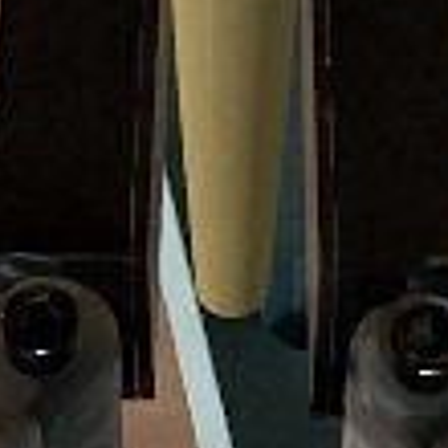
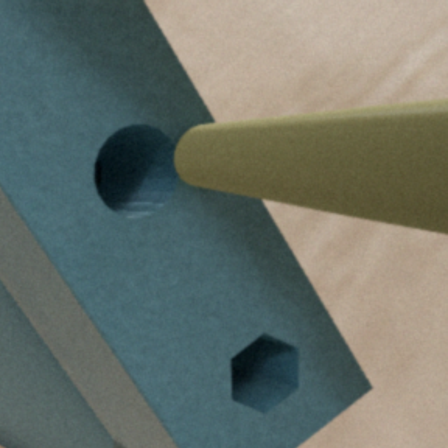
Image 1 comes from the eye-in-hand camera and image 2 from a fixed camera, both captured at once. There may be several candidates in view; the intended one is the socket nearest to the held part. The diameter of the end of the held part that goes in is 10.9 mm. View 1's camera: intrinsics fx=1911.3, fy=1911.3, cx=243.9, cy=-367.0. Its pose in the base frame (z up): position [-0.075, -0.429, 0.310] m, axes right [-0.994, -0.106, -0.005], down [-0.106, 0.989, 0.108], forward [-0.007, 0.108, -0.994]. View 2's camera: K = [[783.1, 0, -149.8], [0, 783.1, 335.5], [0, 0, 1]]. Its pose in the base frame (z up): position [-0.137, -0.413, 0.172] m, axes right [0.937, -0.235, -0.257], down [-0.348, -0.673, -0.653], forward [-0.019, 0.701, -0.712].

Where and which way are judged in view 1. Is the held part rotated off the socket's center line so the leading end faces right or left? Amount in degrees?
left, 1°

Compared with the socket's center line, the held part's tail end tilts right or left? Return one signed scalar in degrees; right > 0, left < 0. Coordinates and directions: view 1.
1

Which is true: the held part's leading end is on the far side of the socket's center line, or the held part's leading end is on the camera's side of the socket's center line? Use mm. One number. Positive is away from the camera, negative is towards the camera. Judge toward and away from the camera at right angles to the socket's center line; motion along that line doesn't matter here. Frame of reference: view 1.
1.6

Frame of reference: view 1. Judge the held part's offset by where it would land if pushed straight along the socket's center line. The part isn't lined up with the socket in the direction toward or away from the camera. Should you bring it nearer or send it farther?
Nearer

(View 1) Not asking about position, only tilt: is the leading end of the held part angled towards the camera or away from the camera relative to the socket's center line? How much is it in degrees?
towards, 4°

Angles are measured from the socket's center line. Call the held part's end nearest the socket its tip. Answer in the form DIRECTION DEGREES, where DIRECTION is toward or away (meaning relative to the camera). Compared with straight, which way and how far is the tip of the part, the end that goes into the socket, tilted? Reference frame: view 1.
toward 4
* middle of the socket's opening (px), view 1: (314, 301)
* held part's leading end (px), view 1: (232, 285)
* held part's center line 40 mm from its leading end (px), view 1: (234, 48)
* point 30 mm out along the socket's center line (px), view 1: (319, 143)
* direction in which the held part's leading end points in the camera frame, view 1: [-0.01, 0.82, 0.57]
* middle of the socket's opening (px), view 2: (137, 171)
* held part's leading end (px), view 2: (201, 155)
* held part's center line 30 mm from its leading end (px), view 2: (367, 162)
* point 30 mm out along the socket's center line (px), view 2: (280, 163)
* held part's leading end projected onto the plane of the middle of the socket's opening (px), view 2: (200, 155)
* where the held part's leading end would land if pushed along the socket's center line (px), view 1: (232, 287)
